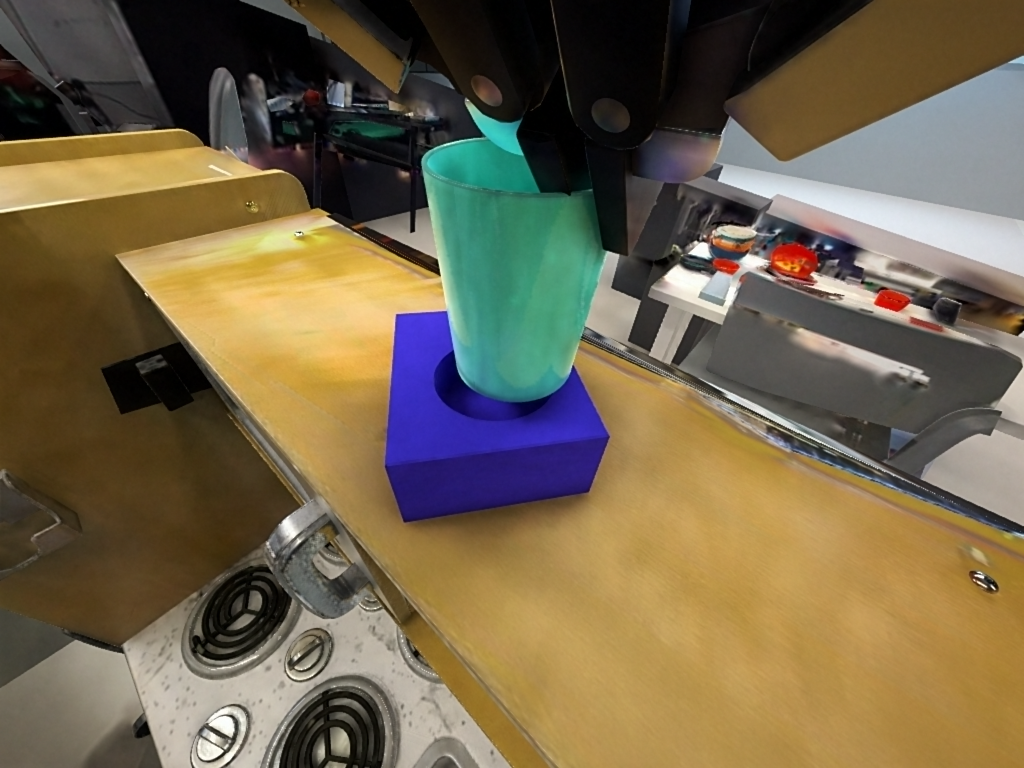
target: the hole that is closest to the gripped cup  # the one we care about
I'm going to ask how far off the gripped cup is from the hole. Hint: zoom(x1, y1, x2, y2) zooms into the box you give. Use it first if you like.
zoom(350, 210, 800, 660)
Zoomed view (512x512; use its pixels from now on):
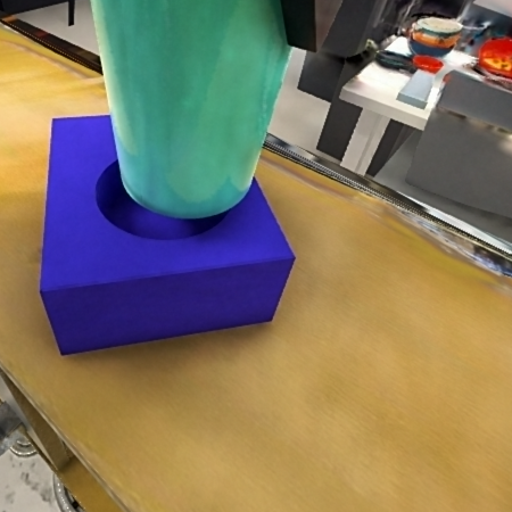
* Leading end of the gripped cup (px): (186, 173)
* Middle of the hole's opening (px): (165, 188)
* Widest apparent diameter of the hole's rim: 139 px
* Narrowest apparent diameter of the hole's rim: 92 px
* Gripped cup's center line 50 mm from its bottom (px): (194, 14)
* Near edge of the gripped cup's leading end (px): (185, 221)
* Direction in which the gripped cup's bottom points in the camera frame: [-0.03, 0.71, 0.71]
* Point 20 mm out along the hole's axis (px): (166, 139)
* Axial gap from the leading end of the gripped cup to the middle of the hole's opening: 8.0 mm
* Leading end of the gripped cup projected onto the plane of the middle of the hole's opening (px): (185, 191)
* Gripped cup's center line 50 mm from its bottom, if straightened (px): (197, 12)
